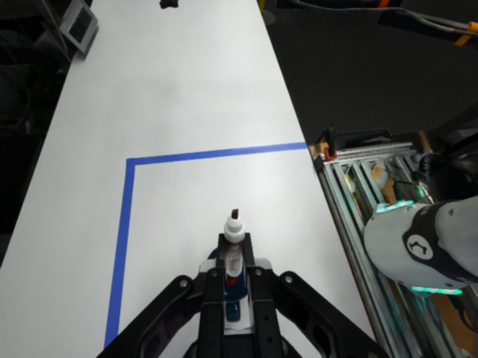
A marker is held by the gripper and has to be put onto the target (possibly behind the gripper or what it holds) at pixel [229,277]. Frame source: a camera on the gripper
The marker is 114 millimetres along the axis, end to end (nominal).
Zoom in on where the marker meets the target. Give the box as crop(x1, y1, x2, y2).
crop(180, 230, 280, 330)
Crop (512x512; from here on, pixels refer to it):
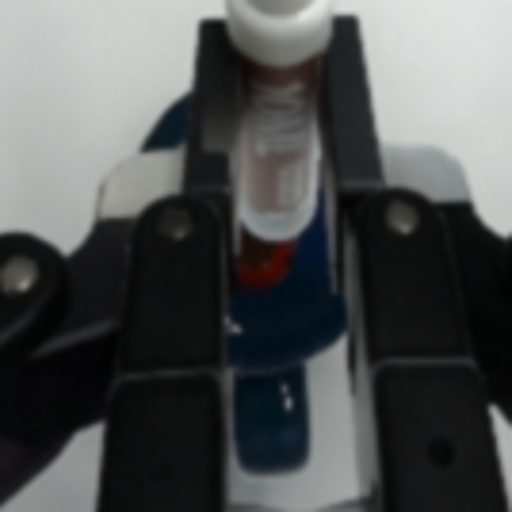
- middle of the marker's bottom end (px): (276, 198)
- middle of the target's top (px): (254, 244)
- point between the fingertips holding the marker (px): (278, 64)
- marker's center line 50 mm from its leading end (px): (278, 100)
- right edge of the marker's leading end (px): (315, 198)
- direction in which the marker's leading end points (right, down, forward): [-0.03, 0.71, 0.70]
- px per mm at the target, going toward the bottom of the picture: 5.0
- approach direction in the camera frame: [-0.03, 0.41, 0.91]
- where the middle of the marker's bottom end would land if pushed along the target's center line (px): (276, 198)
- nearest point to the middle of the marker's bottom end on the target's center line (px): (254, 245)
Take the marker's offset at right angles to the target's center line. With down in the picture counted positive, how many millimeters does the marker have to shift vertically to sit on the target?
9 mm
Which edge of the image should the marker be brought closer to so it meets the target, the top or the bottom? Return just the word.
bottom
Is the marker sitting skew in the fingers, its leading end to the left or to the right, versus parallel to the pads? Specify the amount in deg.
0°
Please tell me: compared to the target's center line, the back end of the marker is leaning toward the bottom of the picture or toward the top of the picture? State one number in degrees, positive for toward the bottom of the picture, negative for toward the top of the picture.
-21
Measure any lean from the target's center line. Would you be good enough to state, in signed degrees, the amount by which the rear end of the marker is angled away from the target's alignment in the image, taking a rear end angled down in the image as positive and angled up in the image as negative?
-21°
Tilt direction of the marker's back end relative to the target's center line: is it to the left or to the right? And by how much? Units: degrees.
0°
